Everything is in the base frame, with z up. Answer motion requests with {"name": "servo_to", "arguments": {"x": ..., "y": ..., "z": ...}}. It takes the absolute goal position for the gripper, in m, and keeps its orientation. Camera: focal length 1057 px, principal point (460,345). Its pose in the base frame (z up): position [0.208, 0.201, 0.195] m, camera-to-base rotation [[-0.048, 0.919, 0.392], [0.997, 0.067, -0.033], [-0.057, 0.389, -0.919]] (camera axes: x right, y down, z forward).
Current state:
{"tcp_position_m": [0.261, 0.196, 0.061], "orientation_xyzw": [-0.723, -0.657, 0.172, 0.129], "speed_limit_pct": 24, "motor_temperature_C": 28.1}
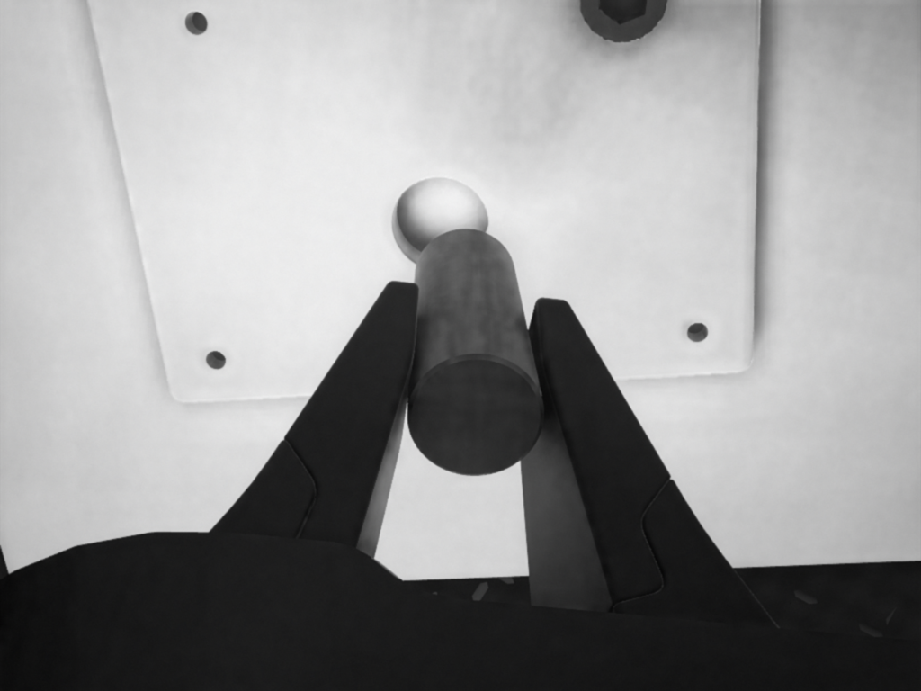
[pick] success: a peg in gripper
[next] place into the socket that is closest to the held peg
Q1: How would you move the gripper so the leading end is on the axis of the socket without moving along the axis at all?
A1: {"name": "servo_to", "arguments": {"x": 0.259, "y": 0.190, "z": 0.061}}
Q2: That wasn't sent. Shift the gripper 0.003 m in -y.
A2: {"name": "servo_to", "arguments": {"x": 0.261, "y": 0.193, "z": 0.061}}
